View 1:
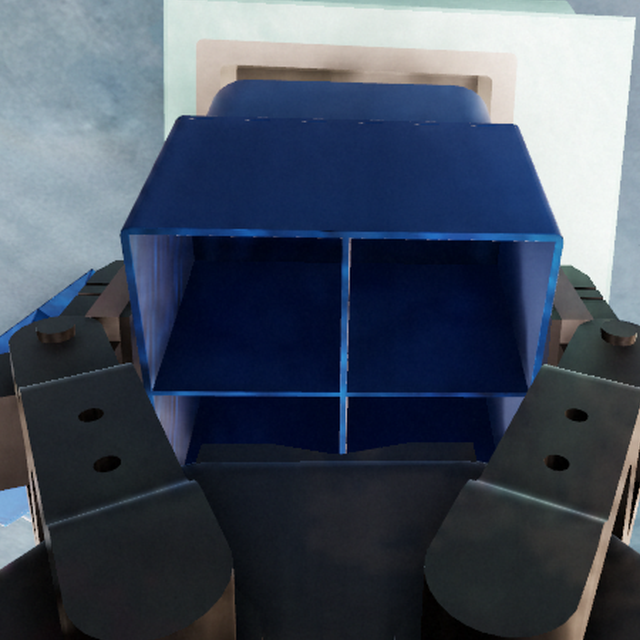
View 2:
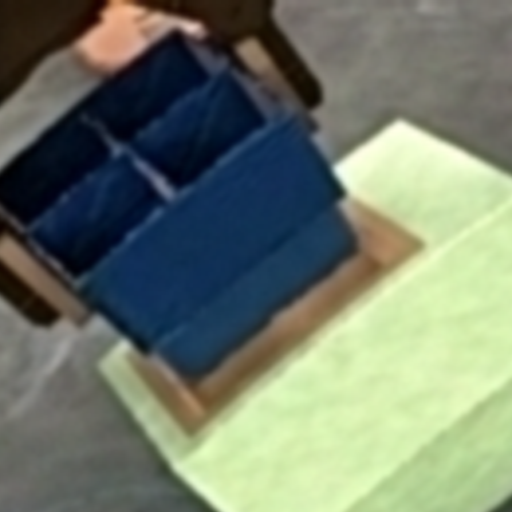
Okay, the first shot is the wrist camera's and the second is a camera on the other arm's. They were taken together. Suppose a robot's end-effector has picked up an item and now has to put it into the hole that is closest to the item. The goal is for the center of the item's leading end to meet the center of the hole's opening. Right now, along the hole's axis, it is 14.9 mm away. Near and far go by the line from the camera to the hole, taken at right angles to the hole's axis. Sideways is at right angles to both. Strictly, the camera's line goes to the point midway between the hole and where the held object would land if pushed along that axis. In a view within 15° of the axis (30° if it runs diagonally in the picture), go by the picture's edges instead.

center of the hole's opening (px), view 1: [353, 203]
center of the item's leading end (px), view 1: [349, 203]
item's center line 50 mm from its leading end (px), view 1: [344, 354]
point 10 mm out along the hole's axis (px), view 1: [352, 212]
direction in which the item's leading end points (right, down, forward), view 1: [-0.04, -0.49, 0.87]
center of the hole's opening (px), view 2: [263, 299]
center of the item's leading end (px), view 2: [227, 265]
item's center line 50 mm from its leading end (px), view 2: [141, 166]
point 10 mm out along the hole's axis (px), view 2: [242, 277]
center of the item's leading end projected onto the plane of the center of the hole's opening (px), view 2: [257, 298]
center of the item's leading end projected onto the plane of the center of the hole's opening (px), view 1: [350, 190]
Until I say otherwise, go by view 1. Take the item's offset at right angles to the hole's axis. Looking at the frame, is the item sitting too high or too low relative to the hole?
Too high
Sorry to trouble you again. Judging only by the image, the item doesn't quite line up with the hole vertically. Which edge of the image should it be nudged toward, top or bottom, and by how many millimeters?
Bottom, 3.2 mm
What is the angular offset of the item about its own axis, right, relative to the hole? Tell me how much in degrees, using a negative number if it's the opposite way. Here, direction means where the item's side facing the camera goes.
-1
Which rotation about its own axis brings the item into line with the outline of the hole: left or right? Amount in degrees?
right, 1°
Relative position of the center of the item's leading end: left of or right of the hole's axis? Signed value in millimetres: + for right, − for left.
-0.6
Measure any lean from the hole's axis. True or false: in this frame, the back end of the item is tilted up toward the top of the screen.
False
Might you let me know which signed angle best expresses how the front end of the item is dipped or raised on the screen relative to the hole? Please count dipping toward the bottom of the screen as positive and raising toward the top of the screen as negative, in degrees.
-20°
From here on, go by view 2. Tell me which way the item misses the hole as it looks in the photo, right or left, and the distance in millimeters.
Left, 0.9 millimeters
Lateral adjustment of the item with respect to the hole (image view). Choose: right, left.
Right
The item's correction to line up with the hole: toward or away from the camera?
Toward
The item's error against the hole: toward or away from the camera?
Away
